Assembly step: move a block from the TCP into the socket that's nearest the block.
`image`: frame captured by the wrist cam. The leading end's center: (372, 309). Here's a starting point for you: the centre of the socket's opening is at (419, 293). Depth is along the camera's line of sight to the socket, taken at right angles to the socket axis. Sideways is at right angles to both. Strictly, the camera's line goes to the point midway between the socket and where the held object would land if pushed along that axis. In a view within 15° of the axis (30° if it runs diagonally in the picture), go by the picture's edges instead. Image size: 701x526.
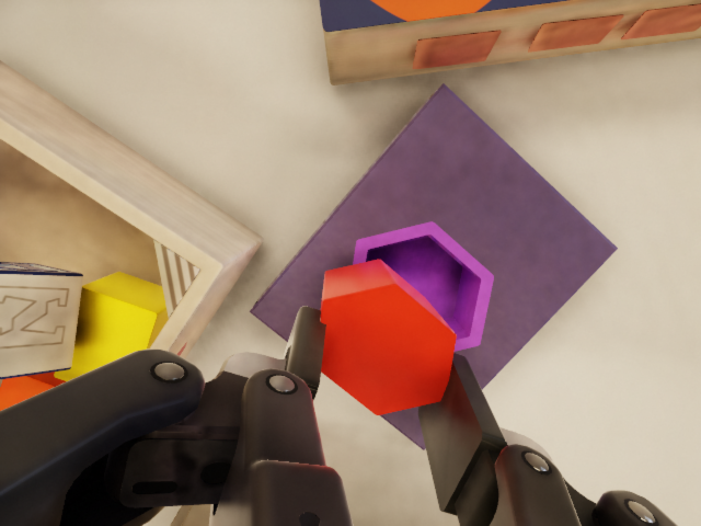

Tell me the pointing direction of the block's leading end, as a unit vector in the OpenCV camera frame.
[-0.04, -0.17, 0.98]
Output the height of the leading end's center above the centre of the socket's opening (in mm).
2.4 mm
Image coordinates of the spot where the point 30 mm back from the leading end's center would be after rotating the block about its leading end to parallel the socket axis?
(379, 339)
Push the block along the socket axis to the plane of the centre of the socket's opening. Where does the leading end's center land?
(371, 307)
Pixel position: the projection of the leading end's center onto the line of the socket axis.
(420, 295)
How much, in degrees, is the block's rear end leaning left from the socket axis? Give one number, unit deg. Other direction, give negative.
-1
